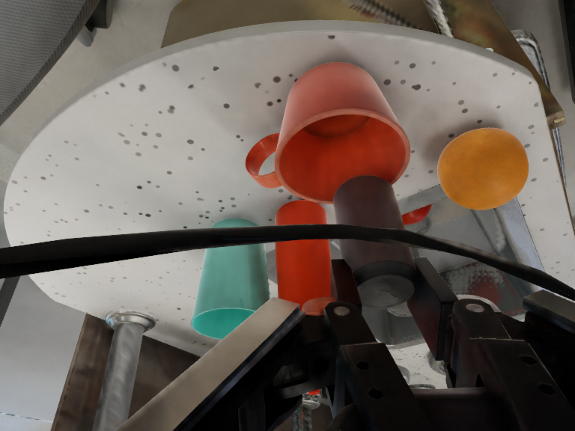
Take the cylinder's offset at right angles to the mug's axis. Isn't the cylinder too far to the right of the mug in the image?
Yes
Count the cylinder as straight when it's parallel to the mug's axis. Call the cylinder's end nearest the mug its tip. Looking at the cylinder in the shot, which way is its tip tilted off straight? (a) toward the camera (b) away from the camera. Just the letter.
b
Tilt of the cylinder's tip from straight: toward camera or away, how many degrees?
Away, 7°
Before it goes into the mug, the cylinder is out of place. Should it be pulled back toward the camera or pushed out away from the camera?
Pulled back
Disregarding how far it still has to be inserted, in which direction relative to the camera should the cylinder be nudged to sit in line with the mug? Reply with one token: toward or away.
toward
